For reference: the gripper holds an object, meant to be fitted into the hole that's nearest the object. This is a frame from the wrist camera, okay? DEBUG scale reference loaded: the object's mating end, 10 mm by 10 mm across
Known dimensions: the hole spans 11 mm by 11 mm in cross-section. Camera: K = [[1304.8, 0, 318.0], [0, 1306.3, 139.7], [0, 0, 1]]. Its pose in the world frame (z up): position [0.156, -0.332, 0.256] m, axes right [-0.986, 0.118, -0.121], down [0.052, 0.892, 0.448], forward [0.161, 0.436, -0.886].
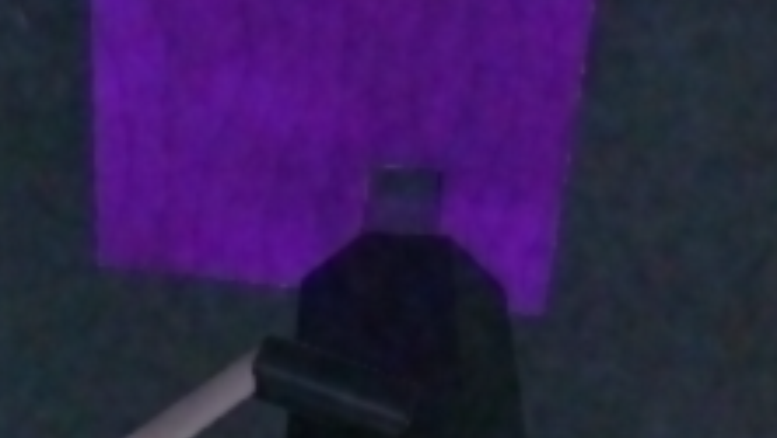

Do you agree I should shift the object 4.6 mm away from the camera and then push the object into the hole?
No. Swing the object's rear end 5° left and 2° towards the camera, pivoting on its leading end. Then make that move, and guide it straight in.
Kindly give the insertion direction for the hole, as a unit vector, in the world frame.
[0.00, 0.00, -1.00]
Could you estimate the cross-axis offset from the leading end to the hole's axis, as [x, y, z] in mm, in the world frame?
[0.9, 4.5, 0.0]
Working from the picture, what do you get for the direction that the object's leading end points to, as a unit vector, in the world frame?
[0.07, -0.05, -1.00]
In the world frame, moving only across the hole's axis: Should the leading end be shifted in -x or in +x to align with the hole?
+x
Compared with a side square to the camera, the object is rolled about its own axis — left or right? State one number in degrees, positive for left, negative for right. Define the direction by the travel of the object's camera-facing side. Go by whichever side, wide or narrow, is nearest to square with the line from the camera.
-4
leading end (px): (398, 215)
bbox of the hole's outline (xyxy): [360, 164, 441, 238]
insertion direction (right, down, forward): [0.12, -0.45, 0.89]
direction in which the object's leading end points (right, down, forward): [0.04, -0.49, 0.87]
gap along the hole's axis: 12.2 mm
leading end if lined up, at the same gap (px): (394, 242)
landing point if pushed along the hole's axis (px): (403, 176)
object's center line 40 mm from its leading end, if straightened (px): (375, 385)
